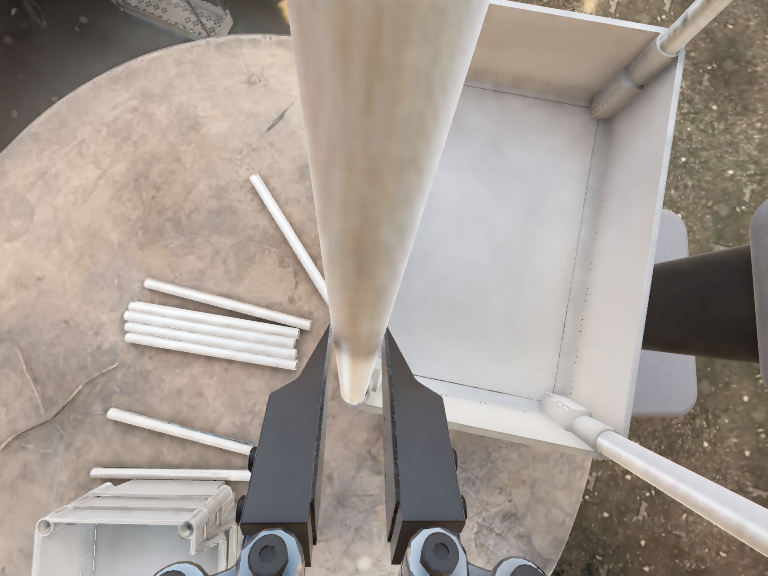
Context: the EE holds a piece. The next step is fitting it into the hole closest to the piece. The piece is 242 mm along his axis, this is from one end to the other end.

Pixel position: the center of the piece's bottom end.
(353, 390)
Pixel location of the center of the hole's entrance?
(355, 391)
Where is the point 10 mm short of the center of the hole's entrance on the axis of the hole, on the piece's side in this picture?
(353, 395)
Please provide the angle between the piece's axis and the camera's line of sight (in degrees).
7
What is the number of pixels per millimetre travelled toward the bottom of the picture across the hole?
1.7
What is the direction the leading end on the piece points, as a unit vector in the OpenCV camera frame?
[-0.08, 0.37, 0.93]
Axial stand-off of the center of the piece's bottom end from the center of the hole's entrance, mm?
Unclear from nearly end-on: roughly 2 to 27 mm. A look from the side would settle it.
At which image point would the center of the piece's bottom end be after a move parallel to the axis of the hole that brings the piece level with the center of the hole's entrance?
(355, 386)
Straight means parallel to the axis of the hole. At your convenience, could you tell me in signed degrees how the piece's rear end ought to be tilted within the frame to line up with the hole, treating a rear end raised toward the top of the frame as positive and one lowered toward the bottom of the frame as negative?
-17°
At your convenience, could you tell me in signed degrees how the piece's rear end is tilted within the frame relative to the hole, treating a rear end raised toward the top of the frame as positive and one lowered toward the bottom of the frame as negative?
+17°
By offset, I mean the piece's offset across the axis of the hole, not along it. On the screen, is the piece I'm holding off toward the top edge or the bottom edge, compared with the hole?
top
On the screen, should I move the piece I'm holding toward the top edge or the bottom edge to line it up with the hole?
bottom
